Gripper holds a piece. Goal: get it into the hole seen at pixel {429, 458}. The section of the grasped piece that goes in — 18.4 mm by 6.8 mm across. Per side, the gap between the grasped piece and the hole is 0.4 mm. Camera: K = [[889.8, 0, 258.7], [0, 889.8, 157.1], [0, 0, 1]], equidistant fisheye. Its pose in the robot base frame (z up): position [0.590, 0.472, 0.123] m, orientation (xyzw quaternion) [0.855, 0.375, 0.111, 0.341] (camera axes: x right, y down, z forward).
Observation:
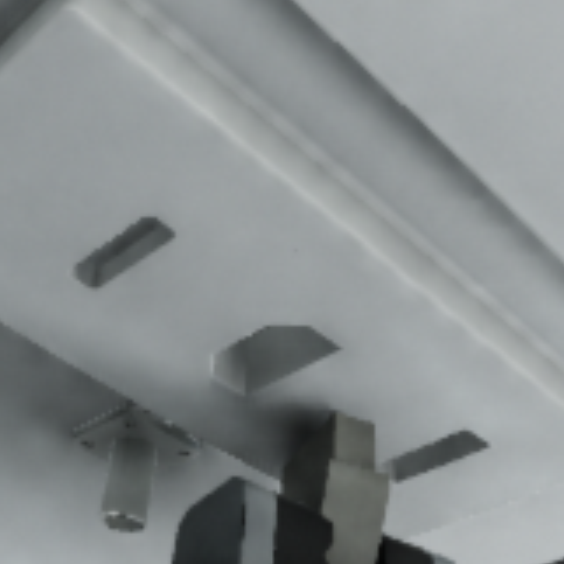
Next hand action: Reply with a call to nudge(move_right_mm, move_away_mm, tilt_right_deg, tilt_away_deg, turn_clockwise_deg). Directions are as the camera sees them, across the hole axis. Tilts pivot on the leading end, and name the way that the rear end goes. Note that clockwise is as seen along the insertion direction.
nudge(16.1, 8.3, 0, 3, 23)
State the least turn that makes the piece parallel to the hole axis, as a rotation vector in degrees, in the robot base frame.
[2, 2, 0]
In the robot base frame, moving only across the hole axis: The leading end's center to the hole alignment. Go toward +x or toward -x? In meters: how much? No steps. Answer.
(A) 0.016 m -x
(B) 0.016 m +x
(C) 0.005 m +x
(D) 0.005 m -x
B
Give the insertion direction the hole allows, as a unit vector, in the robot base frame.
[0.00, 0.00, -1.00]
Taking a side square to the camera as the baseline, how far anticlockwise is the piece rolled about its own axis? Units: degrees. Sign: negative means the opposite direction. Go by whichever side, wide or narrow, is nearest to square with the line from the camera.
-26
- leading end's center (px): (327, 447)
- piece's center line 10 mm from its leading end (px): (325, 503)
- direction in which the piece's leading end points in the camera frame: [0.07, -0.62, 0.78]
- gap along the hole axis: 0.002 m
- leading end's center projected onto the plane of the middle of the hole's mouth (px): (327, 435)
